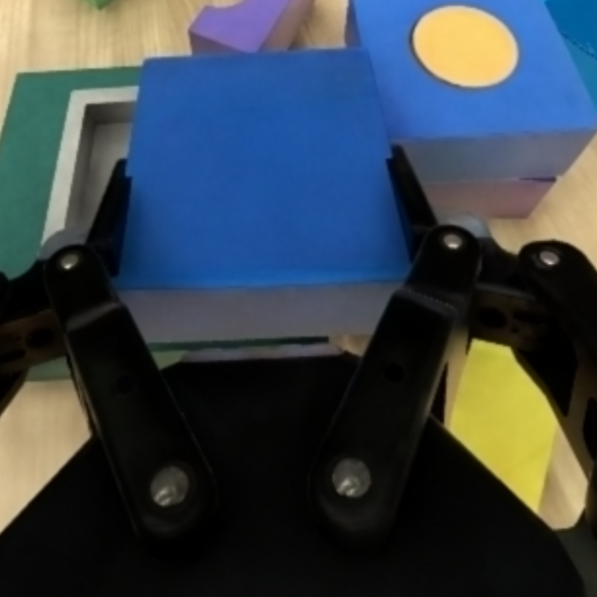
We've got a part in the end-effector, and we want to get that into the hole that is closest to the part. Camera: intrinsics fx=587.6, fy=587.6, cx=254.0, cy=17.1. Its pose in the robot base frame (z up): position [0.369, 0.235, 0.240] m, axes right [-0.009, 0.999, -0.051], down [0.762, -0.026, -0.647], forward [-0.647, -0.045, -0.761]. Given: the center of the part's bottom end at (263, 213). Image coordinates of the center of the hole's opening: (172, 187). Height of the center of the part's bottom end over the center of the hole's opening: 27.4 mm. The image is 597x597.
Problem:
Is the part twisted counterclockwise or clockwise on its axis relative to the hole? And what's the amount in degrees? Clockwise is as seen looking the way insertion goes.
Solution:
0°
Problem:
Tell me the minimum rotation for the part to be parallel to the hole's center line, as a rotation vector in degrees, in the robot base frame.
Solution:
[0, 7, 0]
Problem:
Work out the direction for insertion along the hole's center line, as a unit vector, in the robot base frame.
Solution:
[0.00, 0.00, -1.00]
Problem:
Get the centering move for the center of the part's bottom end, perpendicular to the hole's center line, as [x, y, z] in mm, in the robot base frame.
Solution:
[-22.1, -36.6, 0.0]
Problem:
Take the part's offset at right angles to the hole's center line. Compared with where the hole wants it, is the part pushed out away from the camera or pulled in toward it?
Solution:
Pulled in
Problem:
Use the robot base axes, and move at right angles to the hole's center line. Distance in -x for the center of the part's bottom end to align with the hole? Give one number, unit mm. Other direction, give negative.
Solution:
22
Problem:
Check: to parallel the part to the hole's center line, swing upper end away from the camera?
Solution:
no
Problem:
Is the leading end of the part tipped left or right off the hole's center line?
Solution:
left
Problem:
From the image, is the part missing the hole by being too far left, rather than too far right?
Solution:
No
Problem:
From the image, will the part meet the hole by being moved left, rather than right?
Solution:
Yes
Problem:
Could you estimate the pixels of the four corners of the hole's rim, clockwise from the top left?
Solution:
(85, 102), (269, 92), (282, 294), (50, 306)
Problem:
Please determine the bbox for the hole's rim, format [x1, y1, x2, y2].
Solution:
[50, 92, 282, 306]
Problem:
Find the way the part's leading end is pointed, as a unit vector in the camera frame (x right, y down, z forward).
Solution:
[0.05, 0.73, 0.68]
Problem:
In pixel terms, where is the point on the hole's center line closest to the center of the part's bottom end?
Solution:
(159, 153)
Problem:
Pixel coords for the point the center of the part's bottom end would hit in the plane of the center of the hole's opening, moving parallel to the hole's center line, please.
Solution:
(266, 243)
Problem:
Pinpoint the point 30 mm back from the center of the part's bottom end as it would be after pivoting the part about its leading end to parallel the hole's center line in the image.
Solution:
(259, 172)
